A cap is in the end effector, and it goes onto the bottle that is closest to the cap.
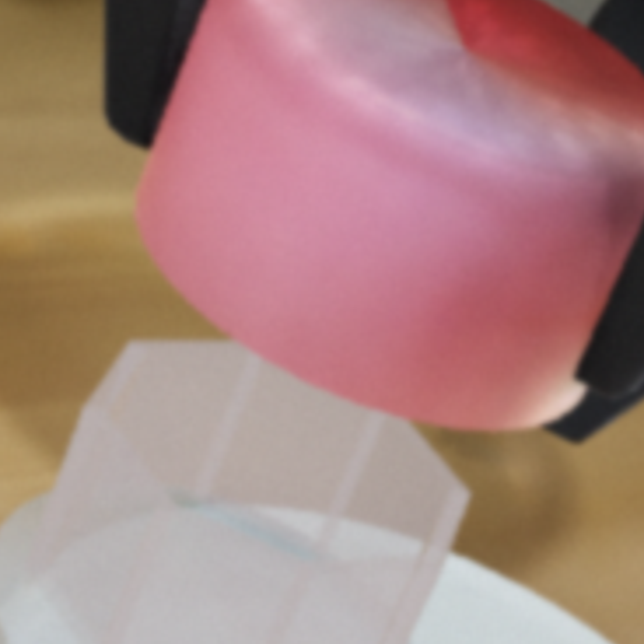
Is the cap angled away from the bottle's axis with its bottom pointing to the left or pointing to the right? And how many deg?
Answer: 1° left

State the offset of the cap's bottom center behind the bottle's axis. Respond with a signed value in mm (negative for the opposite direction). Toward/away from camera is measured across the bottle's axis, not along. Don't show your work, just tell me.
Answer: 4.6

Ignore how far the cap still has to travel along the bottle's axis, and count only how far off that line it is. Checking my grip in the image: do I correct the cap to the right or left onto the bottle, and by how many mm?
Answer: Left, 0.8 mm

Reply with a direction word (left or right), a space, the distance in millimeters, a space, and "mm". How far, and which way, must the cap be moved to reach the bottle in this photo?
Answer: left 0.8 mm

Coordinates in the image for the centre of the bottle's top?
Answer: (280, 450)

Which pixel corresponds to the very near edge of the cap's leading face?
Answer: (319, 388)

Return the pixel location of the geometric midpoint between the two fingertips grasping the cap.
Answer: (386, 238)

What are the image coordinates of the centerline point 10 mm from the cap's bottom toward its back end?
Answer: (424, 148)

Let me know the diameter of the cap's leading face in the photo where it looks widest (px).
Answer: 492

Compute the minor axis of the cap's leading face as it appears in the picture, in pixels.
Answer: 219

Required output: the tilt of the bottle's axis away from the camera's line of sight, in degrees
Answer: 60

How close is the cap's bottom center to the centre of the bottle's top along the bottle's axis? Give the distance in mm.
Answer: 11.7 mm

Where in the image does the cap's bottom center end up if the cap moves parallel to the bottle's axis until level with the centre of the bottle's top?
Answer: (304, 423)

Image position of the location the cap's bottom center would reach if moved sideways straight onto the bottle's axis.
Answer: (341, 303)
